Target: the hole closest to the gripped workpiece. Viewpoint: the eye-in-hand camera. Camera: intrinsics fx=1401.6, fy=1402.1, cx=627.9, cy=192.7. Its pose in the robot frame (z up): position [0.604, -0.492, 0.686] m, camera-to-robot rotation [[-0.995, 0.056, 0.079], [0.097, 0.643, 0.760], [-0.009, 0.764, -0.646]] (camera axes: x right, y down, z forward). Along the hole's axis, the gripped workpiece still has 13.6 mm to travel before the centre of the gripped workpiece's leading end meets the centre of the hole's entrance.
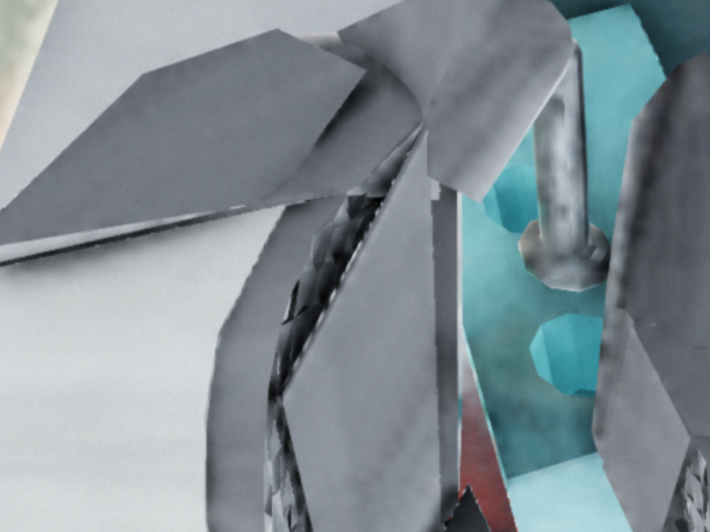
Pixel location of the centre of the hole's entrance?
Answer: (581, 354)

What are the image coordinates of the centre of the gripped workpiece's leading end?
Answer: (566, 260)

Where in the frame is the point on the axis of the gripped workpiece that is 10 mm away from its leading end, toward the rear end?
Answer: (560, 164)

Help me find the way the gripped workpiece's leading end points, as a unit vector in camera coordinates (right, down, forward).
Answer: [0.01, 0.75, 0.66]

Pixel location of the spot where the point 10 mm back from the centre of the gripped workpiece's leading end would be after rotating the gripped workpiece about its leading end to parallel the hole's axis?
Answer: (553, 178)

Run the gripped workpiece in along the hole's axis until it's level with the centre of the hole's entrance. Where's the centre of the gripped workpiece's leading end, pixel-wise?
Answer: (582, 355)

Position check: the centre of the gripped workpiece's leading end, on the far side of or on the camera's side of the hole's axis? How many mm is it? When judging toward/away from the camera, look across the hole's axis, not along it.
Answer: 0 mm

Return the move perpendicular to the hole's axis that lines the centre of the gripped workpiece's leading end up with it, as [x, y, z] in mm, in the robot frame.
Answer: [0.1, 0.0, -0.1]

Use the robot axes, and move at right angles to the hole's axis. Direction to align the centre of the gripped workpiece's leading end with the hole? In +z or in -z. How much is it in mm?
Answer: 0 mm

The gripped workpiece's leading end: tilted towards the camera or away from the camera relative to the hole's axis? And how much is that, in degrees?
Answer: 8 degrees towards

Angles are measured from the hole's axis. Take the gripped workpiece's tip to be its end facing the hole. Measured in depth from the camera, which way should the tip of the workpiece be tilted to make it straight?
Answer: Away from the camera

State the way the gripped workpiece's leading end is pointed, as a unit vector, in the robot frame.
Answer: [0.08, 0.99, 0.15]

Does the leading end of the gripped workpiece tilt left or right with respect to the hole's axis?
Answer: Left

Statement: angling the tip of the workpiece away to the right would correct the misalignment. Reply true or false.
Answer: true

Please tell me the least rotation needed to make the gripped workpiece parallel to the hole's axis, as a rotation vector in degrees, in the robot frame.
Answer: [-8, 0, 3]

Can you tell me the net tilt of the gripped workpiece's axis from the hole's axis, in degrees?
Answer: 9
